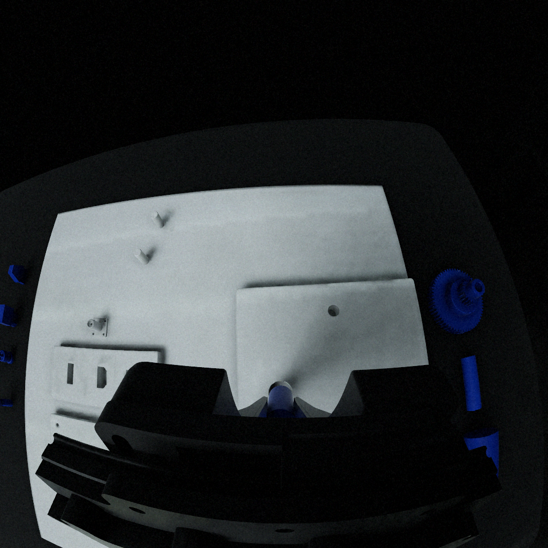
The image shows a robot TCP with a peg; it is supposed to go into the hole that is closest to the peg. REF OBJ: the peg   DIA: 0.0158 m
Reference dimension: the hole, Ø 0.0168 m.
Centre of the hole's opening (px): (280, 392)
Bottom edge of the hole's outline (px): (280, 404)
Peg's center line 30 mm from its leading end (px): (280, 411)
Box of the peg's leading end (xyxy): [269, 385, 292, 407]
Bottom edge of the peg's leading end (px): (280, 407)
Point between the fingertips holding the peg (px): (279, 402)
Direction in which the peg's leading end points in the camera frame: [0.03, 0.14, 0.99]
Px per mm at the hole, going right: 1.4
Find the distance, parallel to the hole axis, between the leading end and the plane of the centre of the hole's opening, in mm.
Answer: Unclear when looking along the axis: probably 2 to 24 mm. A look from the side would settle it.
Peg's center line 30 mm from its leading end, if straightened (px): (281, 398)
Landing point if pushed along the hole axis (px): (280, 395)
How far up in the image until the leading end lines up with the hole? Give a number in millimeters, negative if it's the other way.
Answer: 2
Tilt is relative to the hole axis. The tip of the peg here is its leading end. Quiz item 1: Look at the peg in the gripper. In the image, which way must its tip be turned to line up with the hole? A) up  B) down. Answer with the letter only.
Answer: B
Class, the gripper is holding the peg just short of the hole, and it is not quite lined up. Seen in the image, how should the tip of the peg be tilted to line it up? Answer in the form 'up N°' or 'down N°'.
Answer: down 14.7°
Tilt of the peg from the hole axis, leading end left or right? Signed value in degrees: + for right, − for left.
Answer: 1.0
